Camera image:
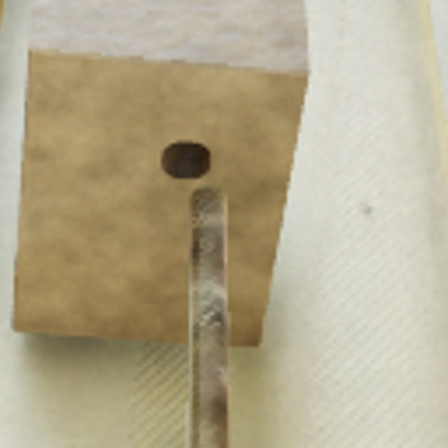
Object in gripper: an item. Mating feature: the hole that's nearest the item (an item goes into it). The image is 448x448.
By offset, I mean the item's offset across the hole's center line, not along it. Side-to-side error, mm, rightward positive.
3.1 mm

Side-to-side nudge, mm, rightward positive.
-3.1 mm

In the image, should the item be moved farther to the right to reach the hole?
No
